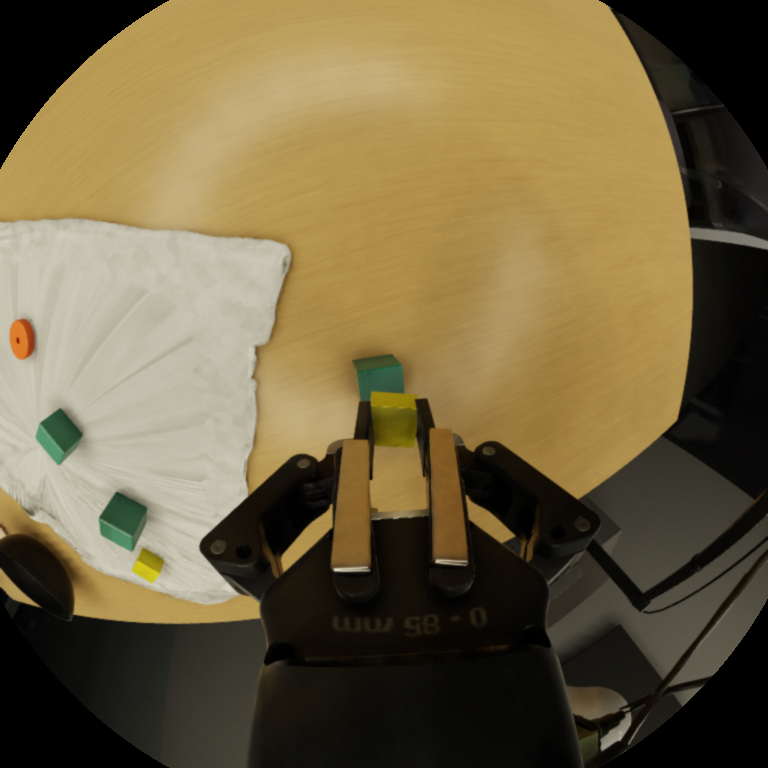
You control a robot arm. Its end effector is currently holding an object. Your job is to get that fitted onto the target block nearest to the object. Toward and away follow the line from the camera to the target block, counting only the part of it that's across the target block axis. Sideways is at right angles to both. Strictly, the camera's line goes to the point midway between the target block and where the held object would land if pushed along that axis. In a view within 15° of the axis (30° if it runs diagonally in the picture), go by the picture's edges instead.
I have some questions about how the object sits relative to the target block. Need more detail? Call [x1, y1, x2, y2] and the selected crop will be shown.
[330, 350, 440, 460]
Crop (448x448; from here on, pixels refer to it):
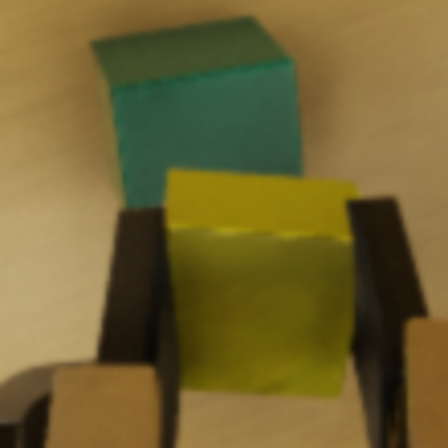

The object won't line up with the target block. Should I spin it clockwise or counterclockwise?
Spin it 10° counterclockwise.

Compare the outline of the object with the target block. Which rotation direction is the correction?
Counterclockwise

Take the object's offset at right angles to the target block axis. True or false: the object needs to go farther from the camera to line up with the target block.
False

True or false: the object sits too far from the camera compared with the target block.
True

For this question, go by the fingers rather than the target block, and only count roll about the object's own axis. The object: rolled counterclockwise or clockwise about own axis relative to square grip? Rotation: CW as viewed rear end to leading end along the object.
Clockwise

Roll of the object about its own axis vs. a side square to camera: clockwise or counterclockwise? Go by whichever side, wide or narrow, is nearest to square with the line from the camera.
Clockwise

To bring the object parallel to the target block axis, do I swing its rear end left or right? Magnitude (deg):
Right, 13°

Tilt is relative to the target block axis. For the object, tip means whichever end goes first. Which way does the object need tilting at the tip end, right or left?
Left
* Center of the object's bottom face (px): (252, 254)
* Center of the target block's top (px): (212, 155)
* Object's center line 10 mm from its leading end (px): (256, 296)
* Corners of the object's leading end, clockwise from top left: (168, 166), (357, 180), (330, 334), (154, 324)
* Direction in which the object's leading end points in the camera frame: [-0.03, -0.47, 0.88]
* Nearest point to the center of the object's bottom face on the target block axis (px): (252, 225)
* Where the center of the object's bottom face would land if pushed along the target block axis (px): (213, 181)
